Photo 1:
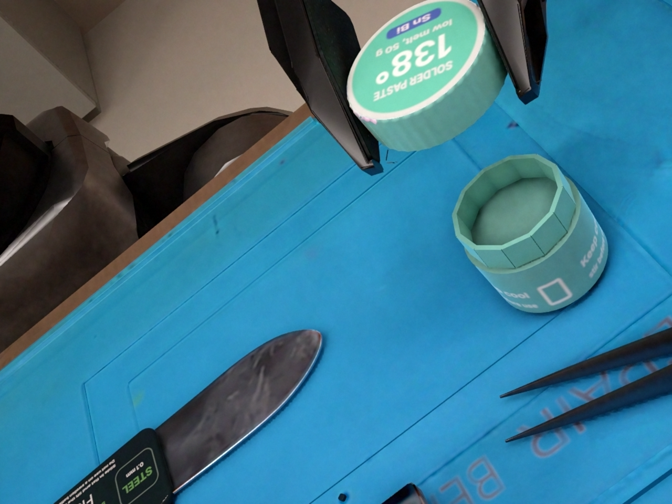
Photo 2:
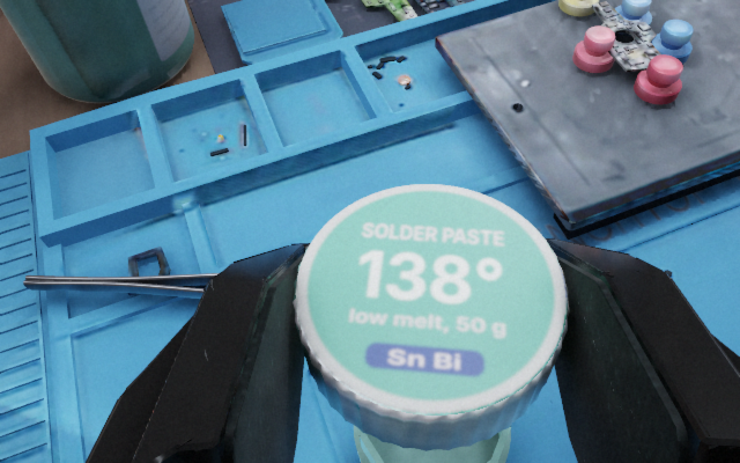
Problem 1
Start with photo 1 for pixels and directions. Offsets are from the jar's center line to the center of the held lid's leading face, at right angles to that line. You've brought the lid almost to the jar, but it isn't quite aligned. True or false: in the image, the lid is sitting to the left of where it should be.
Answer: False

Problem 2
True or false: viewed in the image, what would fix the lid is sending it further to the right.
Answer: False

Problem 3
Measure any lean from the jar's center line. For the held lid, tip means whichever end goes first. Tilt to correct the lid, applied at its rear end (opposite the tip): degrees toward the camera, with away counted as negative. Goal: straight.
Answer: -2°

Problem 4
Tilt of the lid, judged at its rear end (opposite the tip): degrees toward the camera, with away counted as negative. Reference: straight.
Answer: 2°
